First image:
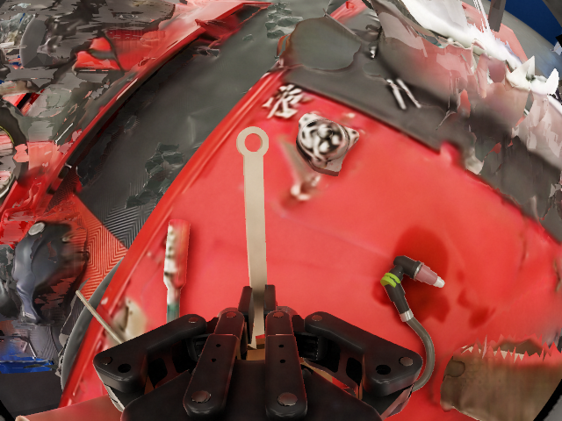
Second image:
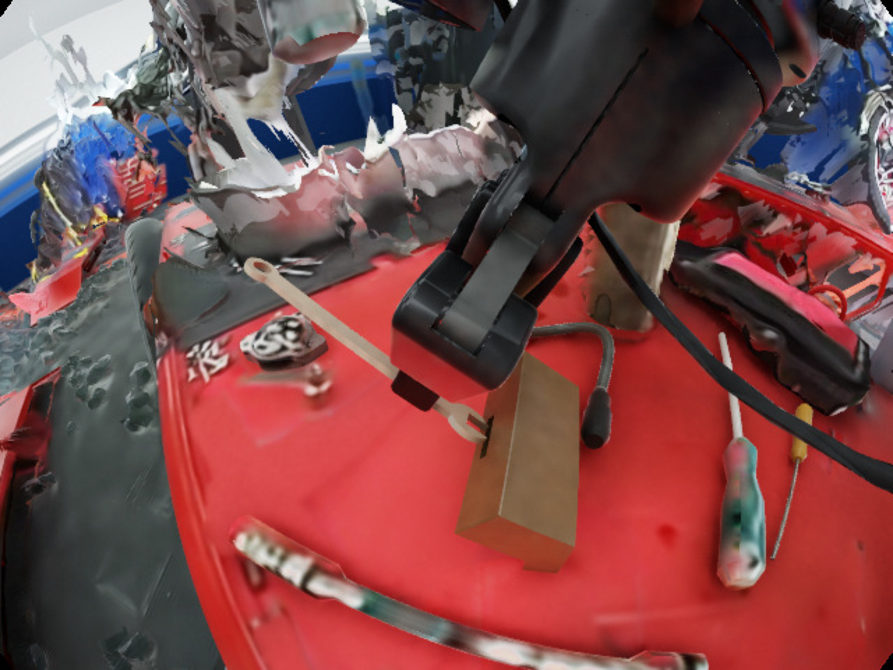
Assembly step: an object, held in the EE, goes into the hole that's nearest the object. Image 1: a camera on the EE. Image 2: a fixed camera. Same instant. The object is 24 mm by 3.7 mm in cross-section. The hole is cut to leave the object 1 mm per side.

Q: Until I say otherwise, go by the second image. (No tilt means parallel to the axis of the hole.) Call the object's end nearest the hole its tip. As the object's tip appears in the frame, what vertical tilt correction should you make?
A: Tip tilted up
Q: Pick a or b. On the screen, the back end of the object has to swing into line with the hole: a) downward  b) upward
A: a
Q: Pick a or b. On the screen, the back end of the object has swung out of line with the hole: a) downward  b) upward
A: b
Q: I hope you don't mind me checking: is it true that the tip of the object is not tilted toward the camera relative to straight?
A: No
